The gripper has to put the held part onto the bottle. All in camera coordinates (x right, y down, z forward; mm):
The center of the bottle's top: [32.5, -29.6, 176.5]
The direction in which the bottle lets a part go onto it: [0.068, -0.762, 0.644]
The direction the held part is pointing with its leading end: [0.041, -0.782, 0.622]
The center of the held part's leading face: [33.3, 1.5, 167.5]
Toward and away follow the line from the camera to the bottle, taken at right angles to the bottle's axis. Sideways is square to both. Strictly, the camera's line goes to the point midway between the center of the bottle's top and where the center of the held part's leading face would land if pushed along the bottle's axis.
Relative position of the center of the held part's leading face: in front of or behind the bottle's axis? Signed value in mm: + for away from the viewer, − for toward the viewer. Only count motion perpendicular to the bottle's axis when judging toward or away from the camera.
13
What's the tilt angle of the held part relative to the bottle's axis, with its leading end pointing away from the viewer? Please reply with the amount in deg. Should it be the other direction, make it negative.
-2
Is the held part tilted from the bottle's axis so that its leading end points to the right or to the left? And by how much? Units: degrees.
Left, 1°
